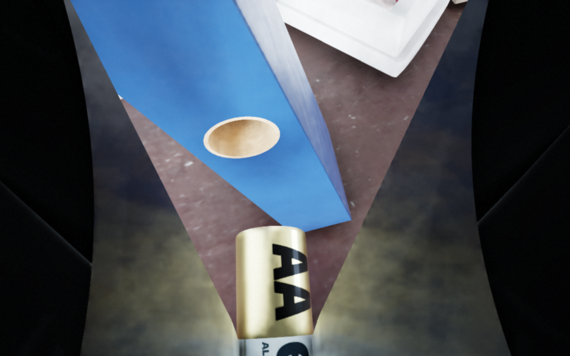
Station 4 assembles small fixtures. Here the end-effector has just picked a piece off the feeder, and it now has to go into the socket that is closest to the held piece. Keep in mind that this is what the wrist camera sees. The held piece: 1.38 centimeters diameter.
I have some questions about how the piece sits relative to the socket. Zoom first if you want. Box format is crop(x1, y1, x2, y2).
crop(90, 16, 430, 356)
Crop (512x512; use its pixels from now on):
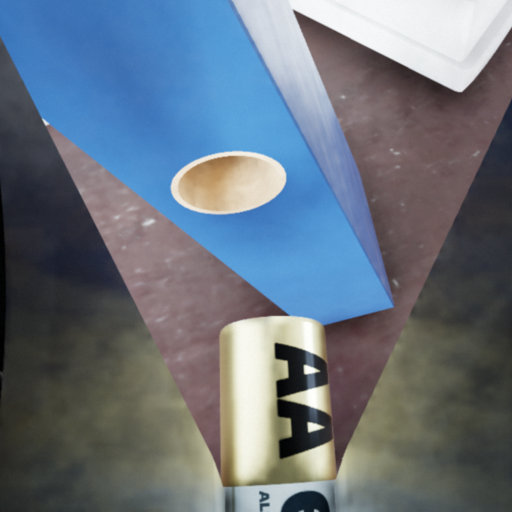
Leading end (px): (272,328)
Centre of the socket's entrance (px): (229,185)
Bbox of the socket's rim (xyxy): [177, 155, 279, 211]
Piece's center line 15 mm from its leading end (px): (277,448)
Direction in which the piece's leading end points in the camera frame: [-0.06, -0.93, 0.37]
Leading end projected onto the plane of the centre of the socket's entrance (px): (247,177)
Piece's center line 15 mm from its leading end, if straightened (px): (291,446)
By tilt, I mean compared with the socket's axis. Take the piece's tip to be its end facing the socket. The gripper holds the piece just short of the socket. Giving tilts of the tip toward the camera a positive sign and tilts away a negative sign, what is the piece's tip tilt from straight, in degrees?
+3°
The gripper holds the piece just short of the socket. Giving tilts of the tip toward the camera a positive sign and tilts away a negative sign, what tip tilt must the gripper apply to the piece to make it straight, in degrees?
-3°
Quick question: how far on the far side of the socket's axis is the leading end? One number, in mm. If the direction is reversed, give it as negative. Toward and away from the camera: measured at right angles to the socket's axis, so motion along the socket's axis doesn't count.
-2
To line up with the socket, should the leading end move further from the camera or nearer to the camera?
Further
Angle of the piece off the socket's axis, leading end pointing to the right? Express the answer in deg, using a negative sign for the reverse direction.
6
